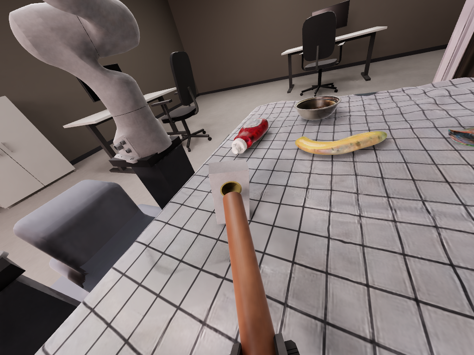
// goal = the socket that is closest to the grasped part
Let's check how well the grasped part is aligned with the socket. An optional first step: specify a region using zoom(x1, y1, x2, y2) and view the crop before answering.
zoom(170, 140, 290, 260)
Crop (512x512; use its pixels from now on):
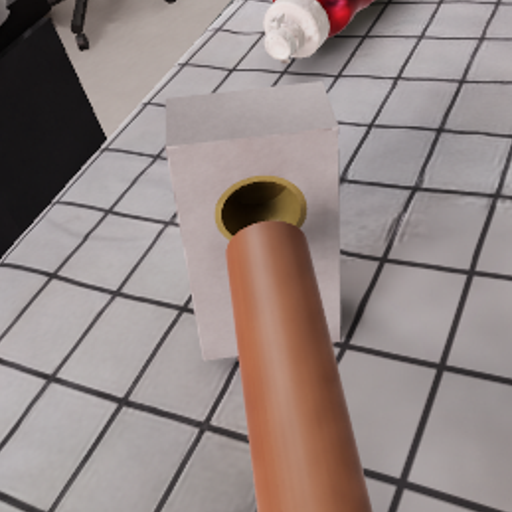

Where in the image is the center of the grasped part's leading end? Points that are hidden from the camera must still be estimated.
[266, 247]

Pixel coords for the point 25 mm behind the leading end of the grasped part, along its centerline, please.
[278, 311]

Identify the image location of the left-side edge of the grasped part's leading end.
[225, 254]

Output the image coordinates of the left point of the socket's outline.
[221, 219]

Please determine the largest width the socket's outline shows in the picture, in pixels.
80

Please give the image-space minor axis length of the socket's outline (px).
62

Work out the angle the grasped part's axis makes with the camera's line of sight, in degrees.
49

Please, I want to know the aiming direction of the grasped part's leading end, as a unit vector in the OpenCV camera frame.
[-0.16, -0.65, 0.74]

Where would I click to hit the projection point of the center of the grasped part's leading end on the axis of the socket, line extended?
[266, 247]

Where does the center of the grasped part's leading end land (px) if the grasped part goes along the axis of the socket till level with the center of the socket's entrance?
[260, 212]

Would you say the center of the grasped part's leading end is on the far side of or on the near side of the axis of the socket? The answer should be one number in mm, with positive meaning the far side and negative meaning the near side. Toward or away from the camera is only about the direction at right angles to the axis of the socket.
-0.3

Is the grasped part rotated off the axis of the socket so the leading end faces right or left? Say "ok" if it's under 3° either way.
ok

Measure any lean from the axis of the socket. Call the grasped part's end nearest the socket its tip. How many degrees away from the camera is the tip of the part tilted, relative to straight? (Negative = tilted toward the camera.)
-7°
